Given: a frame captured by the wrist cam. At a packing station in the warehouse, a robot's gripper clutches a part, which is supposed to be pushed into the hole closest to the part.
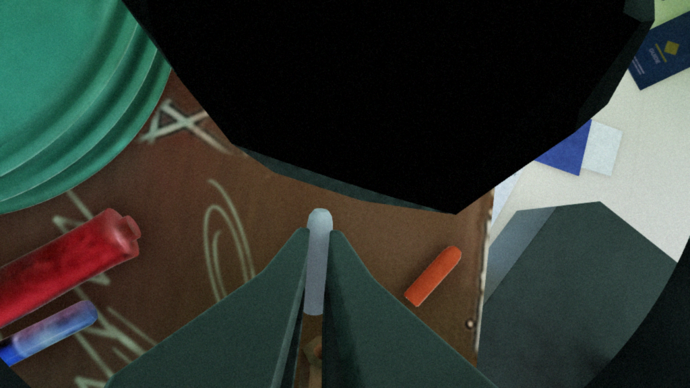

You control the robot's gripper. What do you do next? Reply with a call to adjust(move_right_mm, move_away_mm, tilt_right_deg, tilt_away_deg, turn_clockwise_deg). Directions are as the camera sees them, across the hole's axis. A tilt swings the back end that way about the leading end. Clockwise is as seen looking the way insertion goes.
adjust(4.7, -6.0, 0, -7, 0)
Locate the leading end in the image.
(313, 310)
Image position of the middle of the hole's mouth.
(327, 351)
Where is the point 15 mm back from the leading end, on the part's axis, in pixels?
(317, 258)
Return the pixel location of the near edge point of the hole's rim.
(327, 361)
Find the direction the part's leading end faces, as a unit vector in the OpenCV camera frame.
[-0.08, 0.97, 0.24]
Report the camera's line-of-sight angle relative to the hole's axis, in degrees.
52
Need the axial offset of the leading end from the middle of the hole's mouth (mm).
8.3
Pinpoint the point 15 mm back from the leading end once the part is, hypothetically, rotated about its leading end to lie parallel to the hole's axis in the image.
(317, 261)
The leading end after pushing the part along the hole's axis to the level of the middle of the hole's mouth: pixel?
(311, 336)
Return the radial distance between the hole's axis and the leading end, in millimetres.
7.6
